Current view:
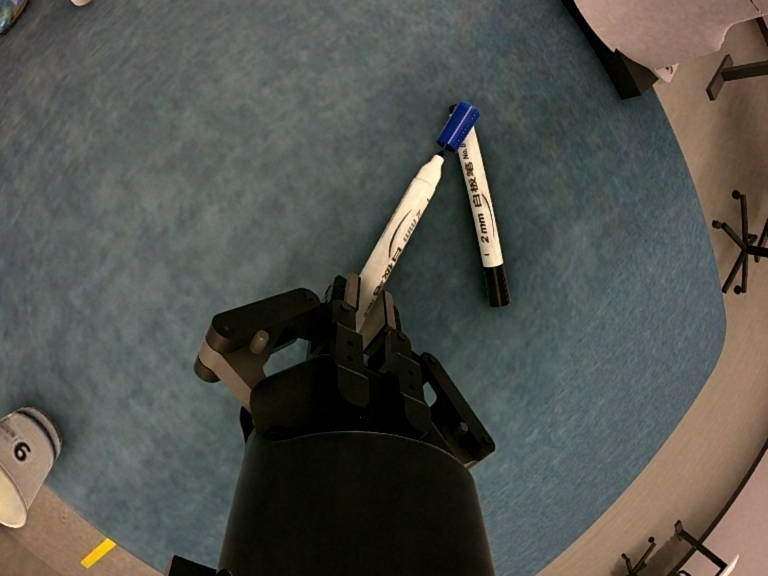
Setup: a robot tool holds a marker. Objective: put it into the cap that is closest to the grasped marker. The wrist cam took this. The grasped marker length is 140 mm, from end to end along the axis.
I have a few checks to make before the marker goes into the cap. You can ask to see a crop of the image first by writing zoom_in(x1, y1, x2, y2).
zoom_in(380, 80, 480, 180)
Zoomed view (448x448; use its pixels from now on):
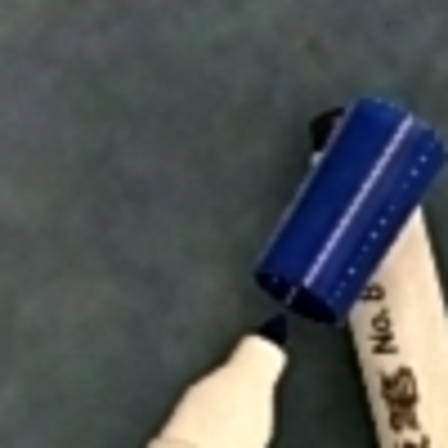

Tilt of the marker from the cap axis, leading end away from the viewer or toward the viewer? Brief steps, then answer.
If it were straight, the marker would be seen about 76° from end-on
It's seen about 64° from end-on
Its back end leans 76 - 64 = 12° toward the viewer, so its leading end points away from the viewer
Answer: away

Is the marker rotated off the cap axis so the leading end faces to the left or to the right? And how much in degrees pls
left, 2°
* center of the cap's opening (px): (296, 298)
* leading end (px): (282, 317)
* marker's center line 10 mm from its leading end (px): (251, 373)
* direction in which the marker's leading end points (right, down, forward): [0.48, -0.88, 0.06]
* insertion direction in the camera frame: [0.51, -0.85, -0.15]
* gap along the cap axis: 4.0 mm
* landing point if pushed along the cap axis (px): (296, 294)
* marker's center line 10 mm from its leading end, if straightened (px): (246, 376)
